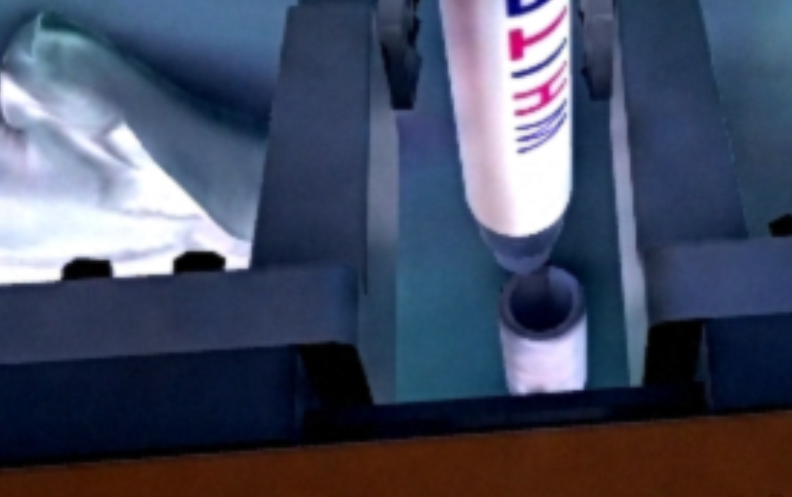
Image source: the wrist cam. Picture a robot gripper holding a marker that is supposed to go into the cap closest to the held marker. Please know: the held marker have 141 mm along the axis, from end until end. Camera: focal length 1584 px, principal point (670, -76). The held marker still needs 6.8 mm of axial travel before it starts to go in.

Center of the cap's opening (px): (541, 302)
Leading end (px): (524, 271)
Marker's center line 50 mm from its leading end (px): (515, 143)
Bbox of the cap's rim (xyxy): [509, 273, 573, 331]
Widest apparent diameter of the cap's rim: 65 px
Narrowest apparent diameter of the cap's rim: 57 px
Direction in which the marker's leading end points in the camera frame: [-0.05, 0.56, 0.83]
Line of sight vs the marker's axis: 22 degrees
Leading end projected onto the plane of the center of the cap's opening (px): (526, 291)

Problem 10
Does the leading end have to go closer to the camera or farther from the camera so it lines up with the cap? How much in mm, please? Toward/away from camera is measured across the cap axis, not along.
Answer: Closer, 2.5 mm

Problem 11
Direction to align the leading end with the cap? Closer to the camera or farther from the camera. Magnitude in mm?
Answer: Closer, 2.5 mm

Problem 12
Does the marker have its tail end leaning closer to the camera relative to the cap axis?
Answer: Yes

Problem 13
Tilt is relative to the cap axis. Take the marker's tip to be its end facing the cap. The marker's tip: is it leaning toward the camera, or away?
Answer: away

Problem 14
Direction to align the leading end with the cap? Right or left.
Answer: Right

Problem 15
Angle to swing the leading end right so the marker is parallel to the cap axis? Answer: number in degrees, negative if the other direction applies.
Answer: 0
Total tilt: 9 degrees
